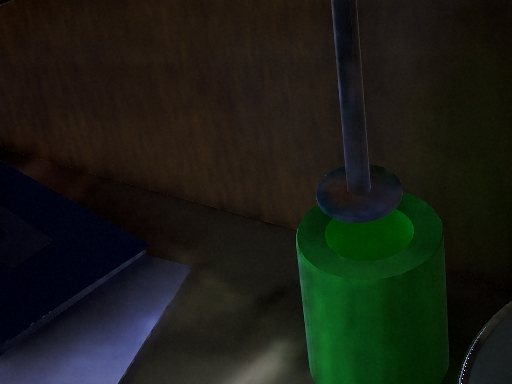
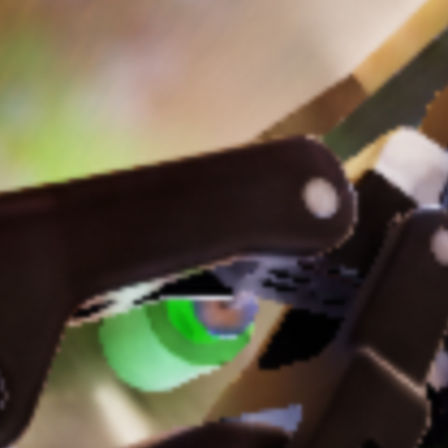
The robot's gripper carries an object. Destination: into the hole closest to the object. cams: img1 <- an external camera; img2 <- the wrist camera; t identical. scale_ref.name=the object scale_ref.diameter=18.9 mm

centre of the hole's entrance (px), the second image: [201, 307]
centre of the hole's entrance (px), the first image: [369, 232]
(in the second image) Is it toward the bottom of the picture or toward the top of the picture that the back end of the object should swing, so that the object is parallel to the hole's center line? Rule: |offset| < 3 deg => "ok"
ok
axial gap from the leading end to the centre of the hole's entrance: 11.6 mm
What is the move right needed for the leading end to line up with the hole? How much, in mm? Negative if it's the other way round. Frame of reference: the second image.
-0.9
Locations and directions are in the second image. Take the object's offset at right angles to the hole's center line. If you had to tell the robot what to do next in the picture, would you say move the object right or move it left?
I'd say move it left.
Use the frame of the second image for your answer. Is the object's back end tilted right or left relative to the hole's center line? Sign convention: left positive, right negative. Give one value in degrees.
-1.6
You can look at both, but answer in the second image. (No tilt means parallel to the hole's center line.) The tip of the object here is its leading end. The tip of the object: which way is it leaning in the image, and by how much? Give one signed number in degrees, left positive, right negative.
1.6°
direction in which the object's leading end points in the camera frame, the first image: [0.10, 0.77, 0.63]
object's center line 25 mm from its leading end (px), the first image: [352, 105]
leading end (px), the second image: [222, 303]
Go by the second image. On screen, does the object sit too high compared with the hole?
No
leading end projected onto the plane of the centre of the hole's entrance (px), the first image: [362, 236]
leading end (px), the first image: [359, 196]
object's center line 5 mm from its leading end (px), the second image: [230, 298]
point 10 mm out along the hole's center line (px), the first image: [366, 197]
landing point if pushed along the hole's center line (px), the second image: [204, 314]
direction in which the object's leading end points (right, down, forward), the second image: [-0.47, 0.53, 0.71]
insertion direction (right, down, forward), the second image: [-0.44, 0.54, 0.71]
